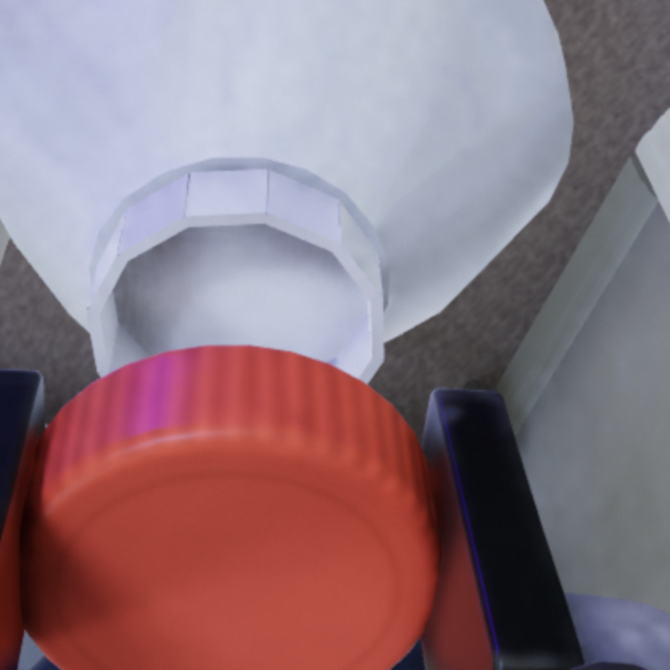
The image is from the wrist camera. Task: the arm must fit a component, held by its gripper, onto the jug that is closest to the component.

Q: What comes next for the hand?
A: Move the component 1.9 mm toward the camera. Then push it straight on.
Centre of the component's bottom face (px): [230, 492]
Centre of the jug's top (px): [236, 336]
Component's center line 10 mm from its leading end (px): [228, 571]
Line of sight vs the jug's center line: 39°
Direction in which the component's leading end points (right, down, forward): [-0.03, -0.55, 0.84]
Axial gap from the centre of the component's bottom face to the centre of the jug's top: 22.3 mm
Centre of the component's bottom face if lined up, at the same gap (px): [230, 478]
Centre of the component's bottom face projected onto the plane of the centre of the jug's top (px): [236, 349]
